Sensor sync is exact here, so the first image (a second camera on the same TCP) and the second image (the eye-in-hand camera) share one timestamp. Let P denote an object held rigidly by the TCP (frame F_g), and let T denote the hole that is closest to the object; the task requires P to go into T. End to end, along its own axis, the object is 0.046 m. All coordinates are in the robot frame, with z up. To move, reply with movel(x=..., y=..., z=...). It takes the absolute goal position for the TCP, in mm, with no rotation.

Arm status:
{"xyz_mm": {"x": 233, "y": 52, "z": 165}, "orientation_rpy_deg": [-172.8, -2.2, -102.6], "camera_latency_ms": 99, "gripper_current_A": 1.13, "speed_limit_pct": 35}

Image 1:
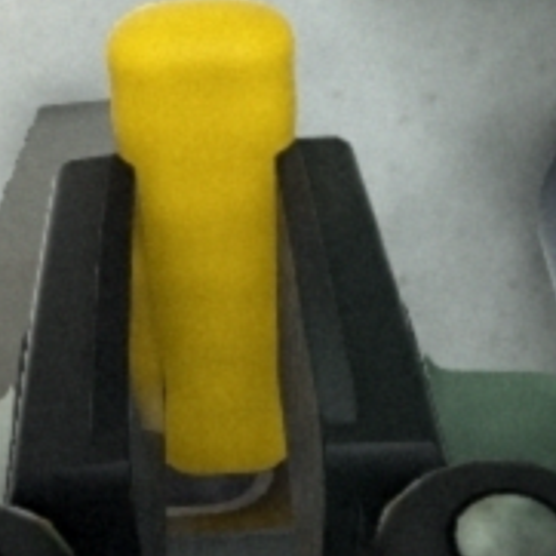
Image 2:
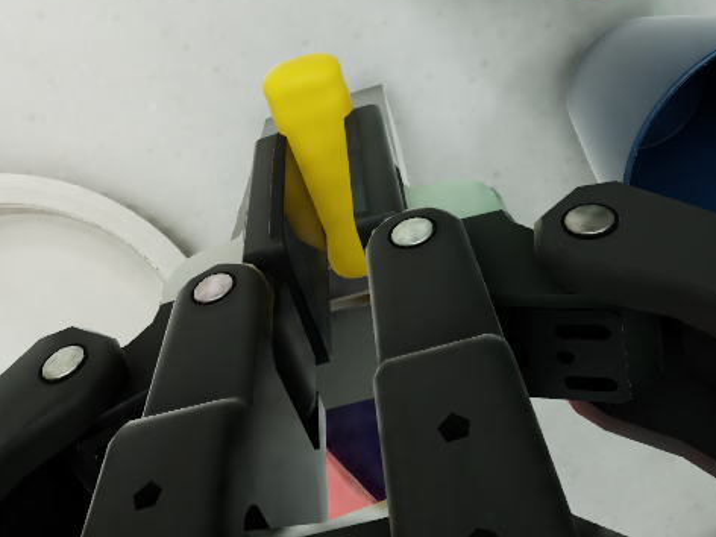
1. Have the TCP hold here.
movel(x=233, y=52, z=165)
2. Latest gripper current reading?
1.13 A
